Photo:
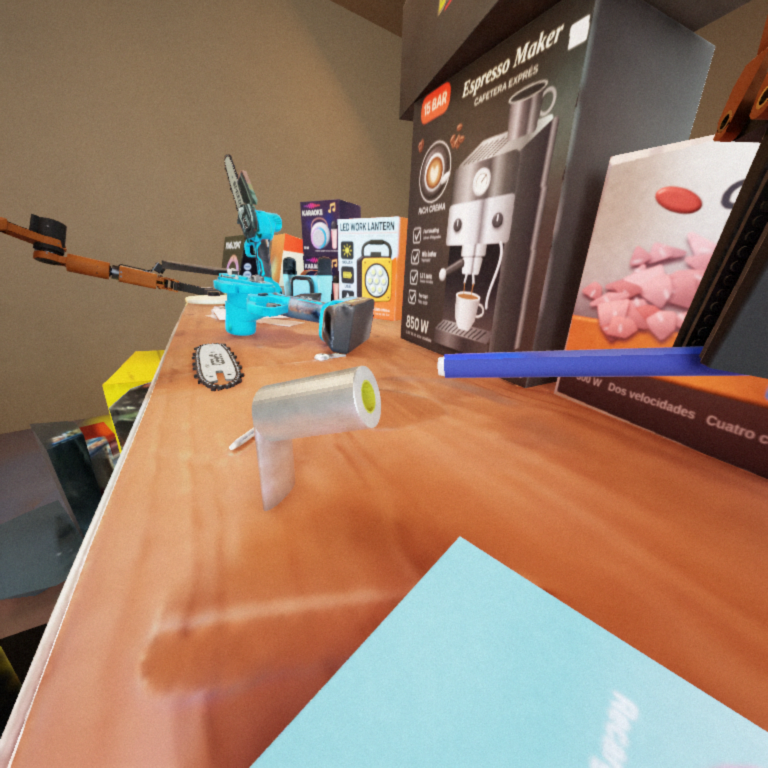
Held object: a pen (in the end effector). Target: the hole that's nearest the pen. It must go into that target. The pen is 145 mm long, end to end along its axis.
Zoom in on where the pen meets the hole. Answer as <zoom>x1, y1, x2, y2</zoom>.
<zoom>270, 270, 480, 480</zoom>
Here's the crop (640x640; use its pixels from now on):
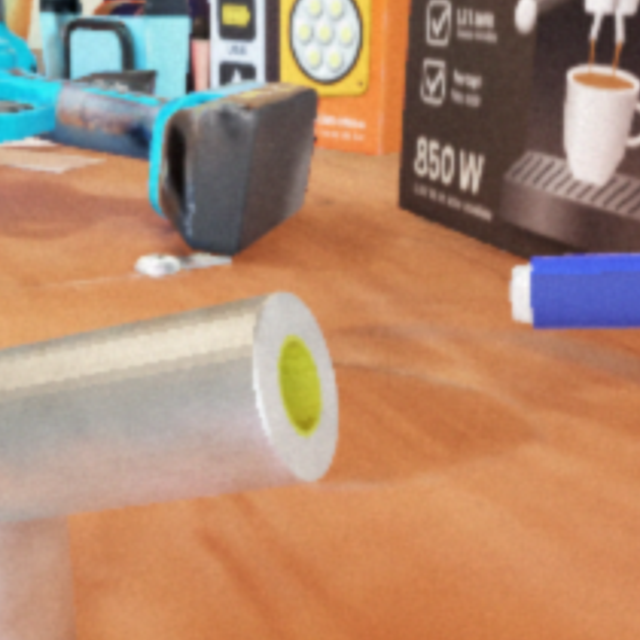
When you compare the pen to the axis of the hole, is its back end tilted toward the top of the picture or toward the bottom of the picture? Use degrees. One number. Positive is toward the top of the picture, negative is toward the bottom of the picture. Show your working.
Leading end at (514, 293)
10 mm back along its center line: (592, 292)
If it were straight, that would be at (591, 279)
The difference has a component of 13.1 px toward the bottom of the picture
At about 7.87 px/mm, that's 13.1 / 7.87 = 1.7 mm
Its back end leans asin(1.7 / 10) = 10° that way, so its leading end points toward the top of the picture
=> -10
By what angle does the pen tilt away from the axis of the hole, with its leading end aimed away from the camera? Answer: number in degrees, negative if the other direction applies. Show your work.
If it were straight, the pen would be seen about 79° from end-on
It's seen about 81° from end-on
Its back end leans 81 - 79 = 2° further from the camera, so its leading end points nearer to the camera
=> -2
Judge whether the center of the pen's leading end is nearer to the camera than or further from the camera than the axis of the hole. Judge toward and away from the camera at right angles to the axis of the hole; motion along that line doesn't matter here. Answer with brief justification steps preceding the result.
Leading end at (514, 293), hole at (300, 385)
Gap along the axis ≈ 33.2 mm
Pushed straight in, it lands at (285, 337)
Its miss has a component of 6.9 px nearer to the camera
Scale that way ≈ 2.81 px/mm
Offset = 6.9 / 2.81 = 2.5 mm
=> nearer
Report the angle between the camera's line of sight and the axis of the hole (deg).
67
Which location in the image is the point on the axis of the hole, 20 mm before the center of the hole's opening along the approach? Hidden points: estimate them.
(432, 363)
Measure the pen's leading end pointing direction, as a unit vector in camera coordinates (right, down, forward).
[-0.95, 0.00, 0.31]
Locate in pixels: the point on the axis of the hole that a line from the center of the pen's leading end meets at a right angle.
(527, 347)
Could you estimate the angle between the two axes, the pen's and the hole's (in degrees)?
10
